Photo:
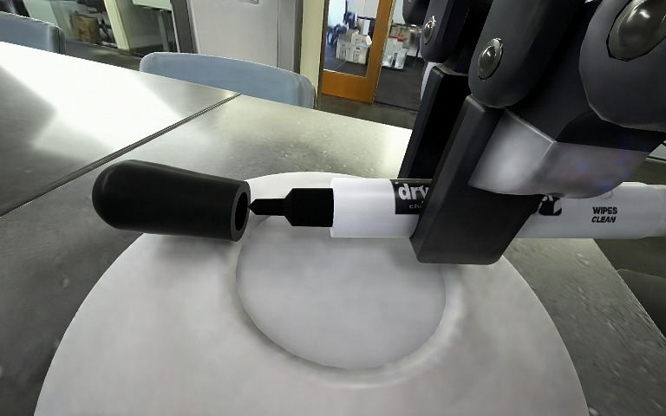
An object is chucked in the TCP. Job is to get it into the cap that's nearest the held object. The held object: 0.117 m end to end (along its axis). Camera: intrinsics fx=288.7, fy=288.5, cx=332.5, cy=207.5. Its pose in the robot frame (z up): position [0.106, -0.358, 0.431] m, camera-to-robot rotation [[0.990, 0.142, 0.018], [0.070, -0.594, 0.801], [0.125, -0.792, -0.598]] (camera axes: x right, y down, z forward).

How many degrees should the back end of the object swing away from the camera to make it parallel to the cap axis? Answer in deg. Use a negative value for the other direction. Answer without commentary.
-3.9
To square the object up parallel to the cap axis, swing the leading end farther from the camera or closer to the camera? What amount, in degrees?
Farther, 3.9°
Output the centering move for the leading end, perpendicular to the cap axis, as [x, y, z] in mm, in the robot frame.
[0.0, 3.7, -4.9]
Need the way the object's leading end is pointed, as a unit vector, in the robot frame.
[-0.99, -0.14, -0.06]
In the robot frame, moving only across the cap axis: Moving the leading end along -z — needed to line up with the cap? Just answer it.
Yes
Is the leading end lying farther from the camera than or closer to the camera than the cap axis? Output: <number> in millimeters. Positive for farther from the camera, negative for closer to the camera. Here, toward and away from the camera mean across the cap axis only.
-6.0
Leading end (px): (247, 206)
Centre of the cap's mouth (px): (241, 211)
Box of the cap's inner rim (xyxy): [234, 191, 247, 230]
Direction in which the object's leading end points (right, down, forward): [-1.00, -0.01, -0.10]
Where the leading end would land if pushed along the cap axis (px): (235, 205)
